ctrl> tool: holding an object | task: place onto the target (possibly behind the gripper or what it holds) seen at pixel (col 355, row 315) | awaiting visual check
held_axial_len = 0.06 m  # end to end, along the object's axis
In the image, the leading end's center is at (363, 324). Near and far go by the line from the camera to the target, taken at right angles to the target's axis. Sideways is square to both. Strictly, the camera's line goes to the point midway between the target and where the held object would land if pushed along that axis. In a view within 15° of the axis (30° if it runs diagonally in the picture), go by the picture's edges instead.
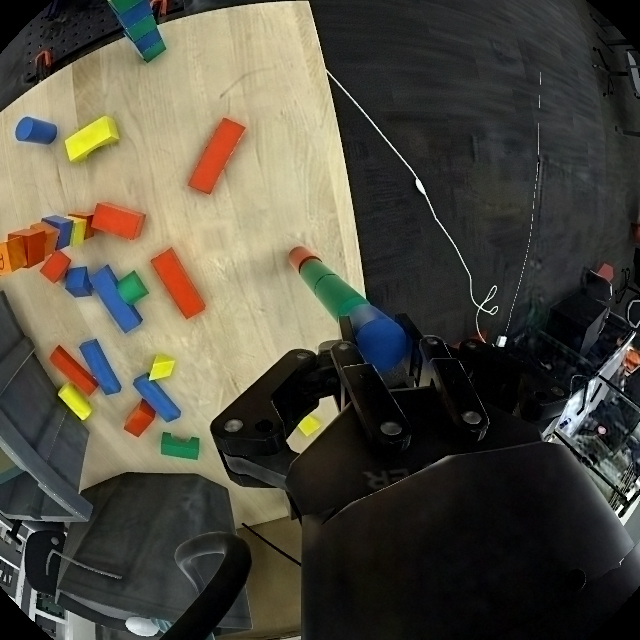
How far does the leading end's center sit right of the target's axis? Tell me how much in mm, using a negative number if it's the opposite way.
0
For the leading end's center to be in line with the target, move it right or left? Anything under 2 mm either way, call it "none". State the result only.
none
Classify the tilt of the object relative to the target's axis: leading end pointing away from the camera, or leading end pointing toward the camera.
Away
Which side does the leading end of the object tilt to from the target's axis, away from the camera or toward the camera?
Away
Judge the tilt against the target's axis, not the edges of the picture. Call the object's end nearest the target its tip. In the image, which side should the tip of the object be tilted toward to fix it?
Left
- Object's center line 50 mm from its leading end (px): (377, 341)
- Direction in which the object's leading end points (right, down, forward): [0.00, -0.18, 0.98]
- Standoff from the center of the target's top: 15 mm
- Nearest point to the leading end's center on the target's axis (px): (363, 323)
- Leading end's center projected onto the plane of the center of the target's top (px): (355, 315)
